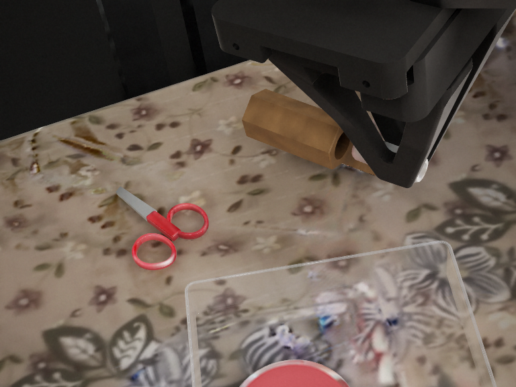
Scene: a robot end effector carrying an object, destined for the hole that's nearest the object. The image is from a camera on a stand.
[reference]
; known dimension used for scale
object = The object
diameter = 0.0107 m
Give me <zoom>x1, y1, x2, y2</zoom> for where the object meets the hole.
<zoom>290, 70, 450, 230</zoom>
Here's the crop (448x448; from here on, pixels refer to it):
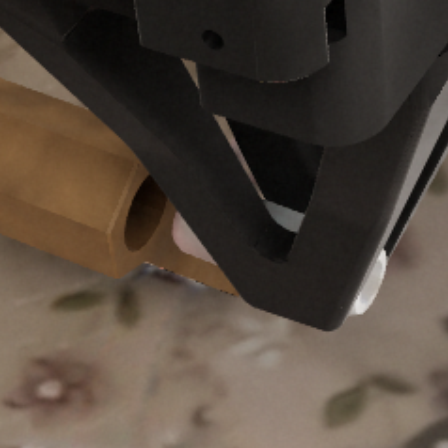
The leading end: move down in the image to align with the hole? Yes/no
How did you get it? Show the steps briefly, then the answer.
Leading end at (188, 212), hole at (146, 210)
Gap along the axis ≈ 6.5 mm
Pushed straight in, it lands at (148, 197)
Its miss has a component of 12.9 px up in the image
Scale that way ≈ 7.11 px/mm
Offset = 12.9 / 7.11 = 1.8 mm
Answer: Yes
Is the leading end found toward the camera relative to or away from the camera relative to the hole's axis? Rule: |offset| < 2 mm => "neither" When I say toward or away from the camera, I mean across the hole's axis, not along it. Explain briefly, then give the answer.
Leading end at (188, 212), hole at (146, 210)
Gap along the axis ≈ 6.5 mm
Pushed straight in, it lands at (148, 197)
Its miss has a component of 2.9 px toward the camera
Scale that way ≈ 2.69 px/mm
Offset = 2.9 / 2.69 = 1.1 mm
Answer: neither
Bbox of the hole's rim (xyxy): [124, 169, 168, 251]
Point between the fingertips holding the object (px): (316, 283)
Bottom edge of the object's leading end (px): (174, 248)
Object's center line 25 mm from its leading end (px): (349, 274)
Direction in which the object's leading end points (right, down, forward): [-0.83, -0.36, 0.44]
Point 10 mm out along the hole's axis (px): (208, 233)
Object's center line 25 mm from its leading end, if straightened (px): (349, 272)
